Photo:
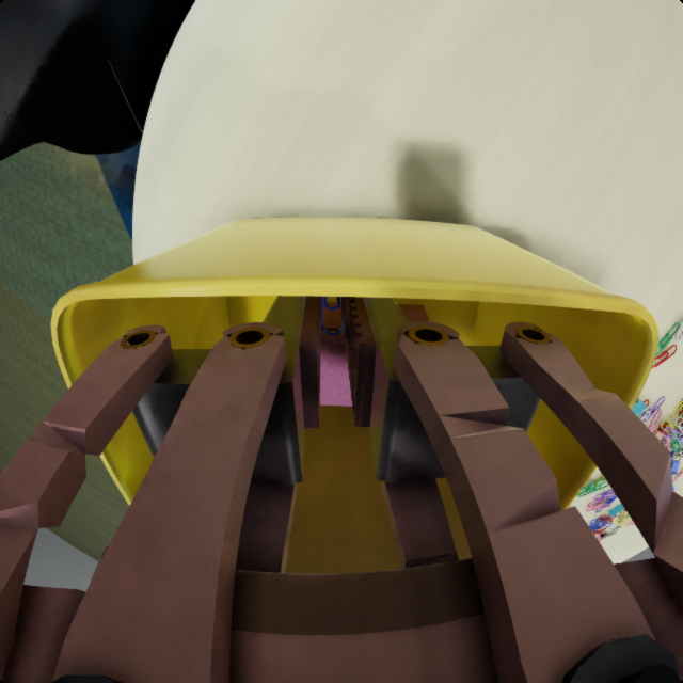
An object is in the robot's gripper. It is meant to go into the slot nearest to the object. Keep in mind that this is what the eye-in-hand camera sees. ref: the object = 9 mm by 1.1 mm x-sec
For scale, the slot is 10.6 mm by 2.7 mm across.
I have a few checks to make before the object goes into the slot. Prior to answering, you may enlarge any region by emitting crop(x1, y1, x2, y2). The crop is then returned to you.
crop(280, 270, 390, 380)
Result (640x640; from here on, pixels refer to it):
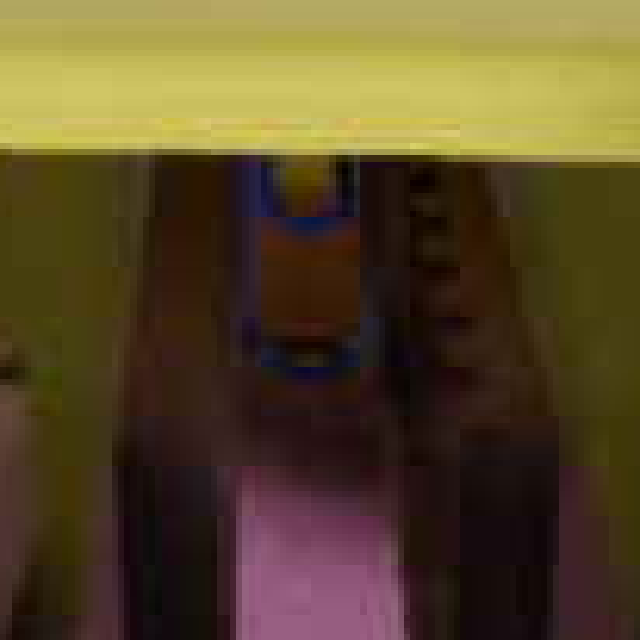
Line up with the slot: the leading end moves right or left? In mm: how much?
0 mm
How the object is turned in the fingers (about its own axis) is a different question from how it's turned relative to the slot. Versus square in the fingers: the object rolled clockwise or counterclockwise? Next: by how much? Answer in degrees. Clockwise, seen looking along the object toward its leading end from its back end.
22 degrees clockwise
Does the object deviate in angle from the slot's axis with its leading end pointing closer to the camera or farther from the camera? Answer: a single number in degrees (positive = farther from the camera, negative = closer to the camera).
0
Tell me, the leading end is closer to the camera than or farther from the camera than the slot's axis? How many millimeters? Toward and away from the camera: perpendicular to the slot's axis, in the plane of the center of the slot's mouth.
7 mm closer
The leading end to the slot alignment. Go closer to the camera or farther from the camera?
Farther
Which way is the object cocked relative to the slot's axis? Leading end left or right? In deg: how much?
0 degrees
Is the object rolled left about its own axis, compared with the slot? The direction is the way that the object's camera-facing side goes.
Yes
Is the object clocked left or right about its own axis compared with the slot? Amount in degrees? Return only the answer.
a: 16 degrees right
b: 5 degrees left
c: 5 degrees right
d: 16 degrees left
d
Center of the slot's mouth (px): (311, 346)
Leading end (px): (305, 379)
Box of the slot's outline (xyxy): [229, 335, 393, 357]
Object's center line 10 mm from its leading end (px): (305, 228)
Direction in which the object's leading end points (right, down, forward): [-0.01, 0.88, 0.47]
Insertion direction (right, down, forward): [0.00, 0.88, 0.47]
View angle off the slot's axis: 64 degrees
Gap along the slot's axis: 1 mm
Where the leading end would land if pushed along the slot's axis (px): (305, 398)
